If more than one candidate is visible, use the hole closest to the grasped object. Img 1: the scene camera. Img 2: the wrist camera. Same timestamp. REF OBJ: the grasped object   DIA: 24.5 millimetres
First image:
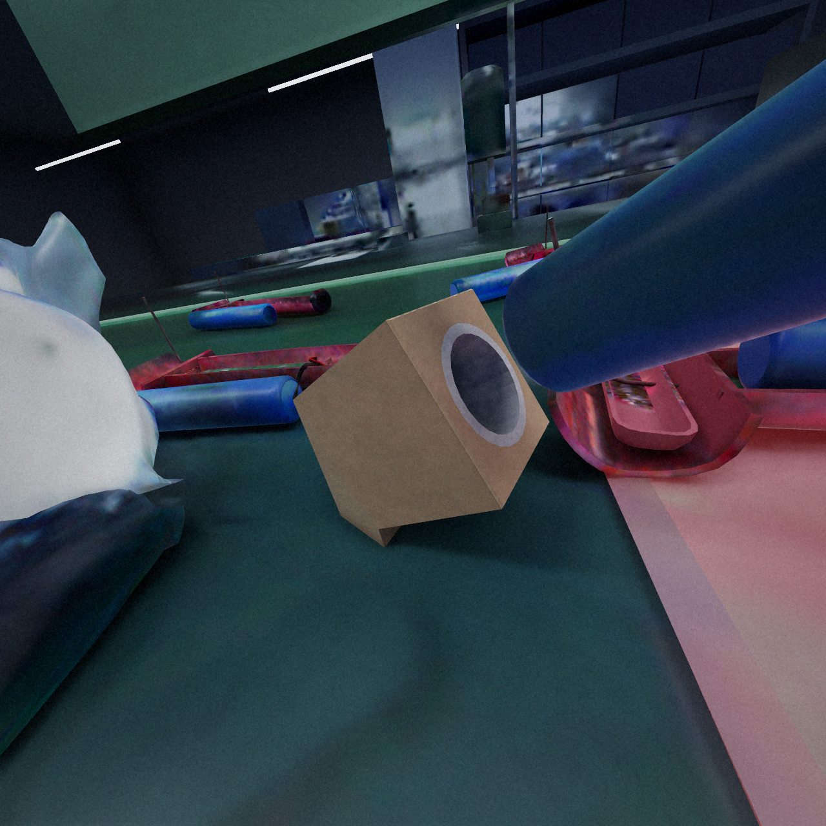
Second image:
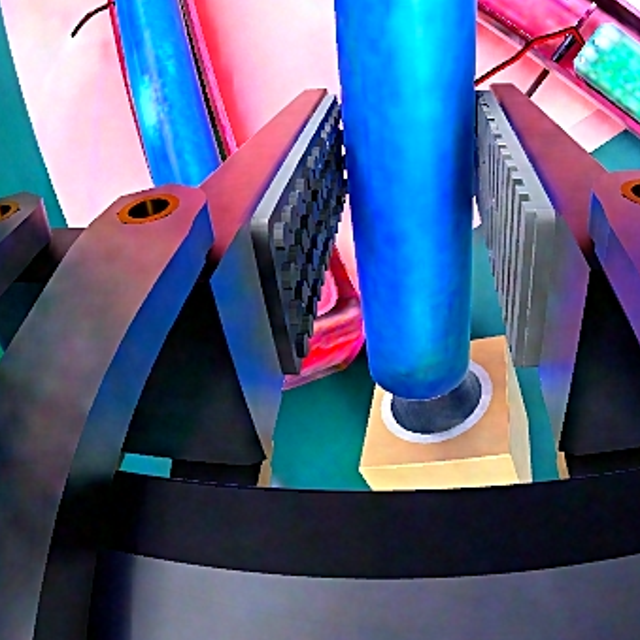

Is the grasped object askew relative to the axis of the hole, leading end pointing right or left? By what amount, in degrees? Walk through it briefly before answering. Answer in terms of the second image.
Leading end at (419, 368)
50 mm back along its center line: (410, 186)
If it were straight, that would be at (349, 193)
The difference has a component of 59.0 px right
At about 5.07 px/mm, that's 59.0 / 5.07 = 11.6 mm
Its tail end leans asin(11.6 / 50) = 13° that way, so its leading end points left
=> left, 13°

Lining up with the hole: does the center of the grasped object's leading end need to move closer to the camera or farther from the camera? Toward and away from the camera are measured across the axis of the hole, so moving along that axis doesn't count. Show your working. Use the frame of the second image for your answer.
The second image: leading end at (419, 368), hole at (435, 397)
The first image: leading end at (541, 336), hole at (487, 382)
Let g be the gap along the axis, d the offset away from the second image's camera, and s the offset to the right in the second image
s ≈ -0.9 mm
In the second image it looks 8.2 mm out along the axis: 0.69 g + 0.72 d = 8.2
In the first image it looks -3.8 mm across the axis (down is positive): 0.87 d + 0.5 s = -3.8
Solving: g = 15.9 mm, d = -3.9 mm
=> farther
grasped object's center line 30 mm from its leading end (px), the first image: (738, 241)
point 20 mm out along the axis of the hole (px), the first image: (571, 342)
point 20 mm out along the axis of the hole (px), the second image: (414, 345)
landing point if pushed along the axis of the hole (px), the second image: (436, 407)
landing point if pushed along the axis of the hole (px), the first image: (478, 369)

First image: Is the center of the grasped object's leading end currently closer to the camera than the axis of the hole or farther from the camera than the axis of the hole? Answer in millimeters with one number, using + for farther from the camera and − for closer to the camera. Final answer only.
-1.0

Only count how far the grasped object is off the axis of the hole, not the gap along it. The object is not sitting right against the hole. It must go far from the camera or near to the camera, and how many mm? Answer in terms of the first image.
Far from the camera, by 1.0 mm.

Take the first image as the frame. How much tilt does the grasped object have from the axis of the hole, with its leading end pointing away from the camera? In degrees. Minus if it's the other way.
14

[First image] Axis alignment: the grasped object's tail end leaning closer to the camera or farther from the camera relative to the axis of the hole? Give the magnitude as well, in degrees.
closer, 14°
